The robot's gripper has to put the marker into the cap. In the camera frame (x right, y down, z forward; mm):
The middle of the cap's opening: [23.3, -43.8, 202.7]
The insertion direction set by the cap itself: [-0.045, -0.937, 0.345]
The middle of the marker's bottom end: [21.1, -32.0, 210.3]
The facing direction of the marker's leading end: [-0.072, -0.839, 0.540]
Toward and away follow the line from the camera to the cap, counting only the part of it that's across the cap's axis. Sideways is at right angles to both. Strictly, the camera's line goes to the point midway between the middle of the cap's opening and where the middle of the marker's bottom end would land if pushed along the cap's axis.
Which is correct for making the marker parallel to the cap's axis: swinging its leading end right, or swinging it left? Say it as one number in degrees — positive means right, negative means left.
3

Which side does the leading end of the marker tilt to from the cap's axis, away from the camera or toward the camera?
Away

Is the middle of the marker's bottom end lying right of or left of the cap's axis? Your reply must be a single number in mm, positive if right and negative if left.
-4.1

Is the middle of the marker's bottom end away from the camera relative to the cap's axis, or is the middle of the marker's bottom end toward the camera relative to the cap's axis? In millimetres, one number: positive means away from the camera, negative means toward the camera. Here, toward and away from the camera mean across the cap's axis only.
10.8
